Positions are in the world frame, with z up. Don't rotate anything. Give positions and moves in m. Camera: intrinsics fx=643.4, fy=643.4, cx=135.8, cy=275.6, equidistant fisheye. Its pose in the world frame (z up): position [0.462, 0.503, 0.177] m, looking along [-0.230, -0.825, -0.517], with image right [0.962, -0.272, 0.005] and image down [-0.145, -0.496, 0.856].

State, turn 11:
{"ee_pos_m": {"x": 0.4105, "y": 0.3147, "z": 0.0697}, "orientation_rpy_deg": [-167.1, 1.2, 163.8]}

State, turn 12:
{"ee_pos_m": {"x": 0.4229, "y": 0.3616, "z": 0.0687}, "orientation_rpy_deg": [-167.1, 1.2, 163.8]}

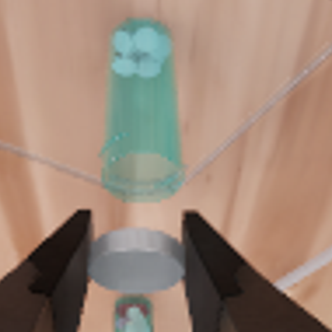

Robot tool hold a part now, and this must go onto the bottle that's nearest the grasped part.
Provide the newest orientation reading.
[-167.1, 1.2, 163.8]
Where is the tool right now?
{"x": 0.4229, "y": 0.3616, "z": 0.0687}
